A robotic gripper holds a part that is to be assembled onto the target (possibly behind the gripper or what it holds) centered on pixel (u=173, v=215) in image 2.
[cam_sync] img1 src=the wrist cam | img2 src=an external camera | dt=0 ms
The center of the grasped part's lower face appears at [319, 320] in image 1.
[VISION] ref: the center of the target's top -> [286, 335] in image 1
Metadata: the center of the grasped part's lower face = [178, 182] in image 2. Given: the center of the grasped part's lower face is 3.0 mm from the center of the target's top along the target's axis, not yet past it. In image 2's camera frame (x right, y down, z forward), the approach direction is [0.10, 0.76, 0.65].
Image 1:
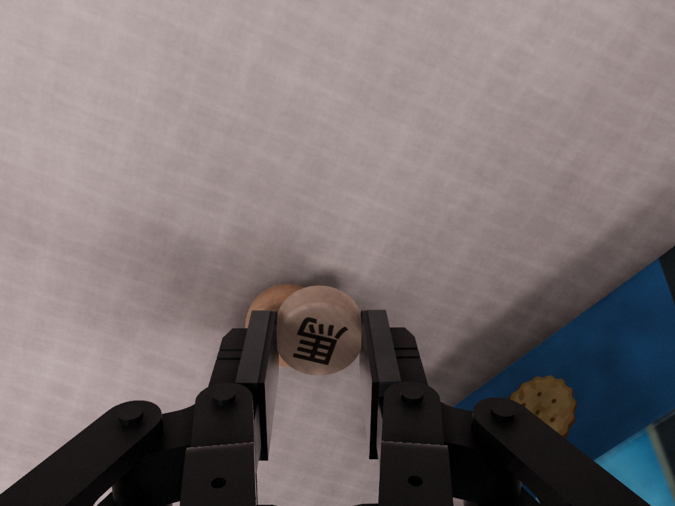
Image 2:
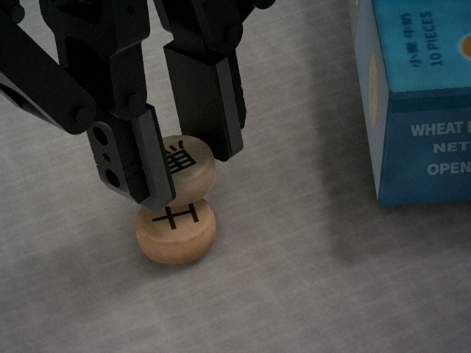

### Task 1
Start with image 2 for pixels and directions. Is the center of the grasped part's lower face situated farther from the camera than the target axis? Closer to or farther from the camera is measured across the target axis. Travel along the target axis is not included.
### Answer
yes

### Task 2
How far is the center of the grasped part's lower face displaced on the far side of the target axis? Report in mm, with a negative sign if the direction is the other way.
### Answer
+12
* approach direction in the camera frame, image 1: [-0.03, -0.47, 0.88]

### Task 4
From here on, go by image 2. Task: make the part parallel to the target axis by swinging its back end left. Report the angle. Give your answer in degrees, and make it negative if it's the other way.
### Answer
-0.7
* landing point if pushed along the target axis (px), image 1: [319, 314]
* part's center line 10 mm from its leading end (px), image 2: [174, 158]
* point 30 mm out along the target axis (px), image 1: [281, 403]
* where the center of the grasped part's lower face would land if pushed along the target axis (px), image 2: [179, 189]
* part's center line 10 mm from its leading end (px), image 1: [319, 340]
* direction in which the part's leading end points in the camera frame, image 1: [-0.03, -0.46, 0.89]
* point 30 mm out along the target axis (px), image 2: [161, 141]

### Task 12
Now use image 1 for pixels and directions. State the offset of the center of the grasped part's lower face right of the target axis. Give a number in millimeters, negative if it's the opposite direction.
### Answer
+9

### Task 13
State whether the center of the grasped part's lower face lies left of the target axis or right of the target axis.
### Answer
right
